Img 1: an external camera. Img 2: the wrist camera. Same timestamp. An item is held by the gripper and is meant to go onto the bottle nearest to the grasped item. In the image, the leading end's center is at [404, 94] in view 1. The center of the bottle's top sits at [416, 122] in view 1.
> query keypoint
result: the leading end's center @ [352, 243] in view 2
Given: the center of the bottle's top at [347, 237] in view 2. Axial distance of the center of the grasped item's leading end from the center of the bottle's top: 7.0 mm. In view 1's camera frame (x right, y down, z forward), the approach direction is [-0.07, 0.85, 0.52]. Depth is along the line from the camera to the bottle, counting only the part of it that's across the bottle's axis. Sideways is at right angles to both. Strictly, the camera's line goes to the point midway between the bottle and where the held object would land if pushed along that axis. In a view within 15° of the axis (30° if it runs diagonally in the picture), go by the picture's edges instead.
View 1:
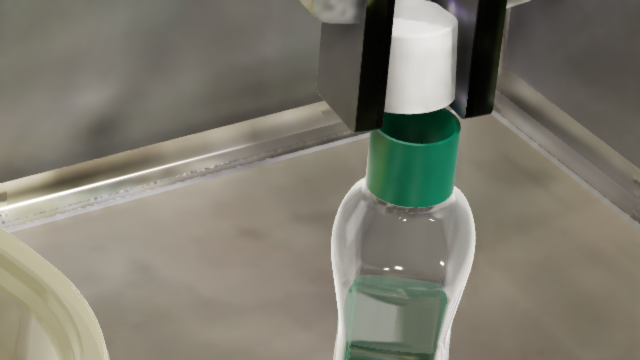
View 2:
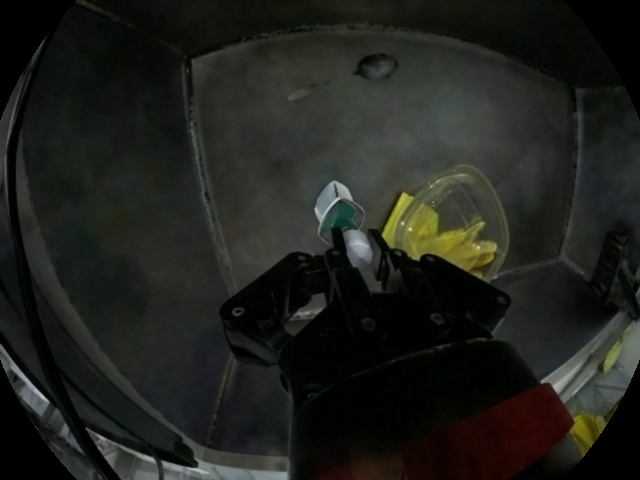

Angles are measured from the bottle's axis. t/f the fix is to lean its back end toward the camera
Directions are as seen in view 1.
true

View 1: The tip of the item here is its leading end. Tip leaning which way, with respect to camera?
Toward the camera.

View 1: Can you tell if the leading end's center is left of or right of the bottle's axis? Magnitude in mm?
left, 3 mm

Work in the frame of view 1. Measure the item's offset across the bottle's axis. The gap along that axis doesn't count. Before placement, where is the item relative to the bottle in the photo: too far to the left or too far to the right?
It's too far to the left.
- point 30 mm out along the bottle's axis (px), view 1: [428, 4]
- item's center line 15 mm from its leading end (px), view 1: [406, 31]
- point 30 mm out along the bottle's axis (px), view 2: [354, 255]
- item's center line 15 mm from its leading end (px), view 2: [355, 254]
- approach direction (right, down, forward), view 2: [-0.05, -0.39, 0.92]
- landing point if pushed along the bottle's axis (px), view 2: [350, 239]
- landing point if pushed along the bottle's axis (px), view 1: [401, 121]

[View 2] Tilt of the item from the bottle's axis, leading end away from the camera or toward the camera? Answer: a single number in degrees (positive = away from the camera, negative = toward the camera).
-7

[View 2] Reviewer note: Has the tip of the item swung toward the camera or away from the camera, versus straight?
The tip has swung 7° toward the camera.
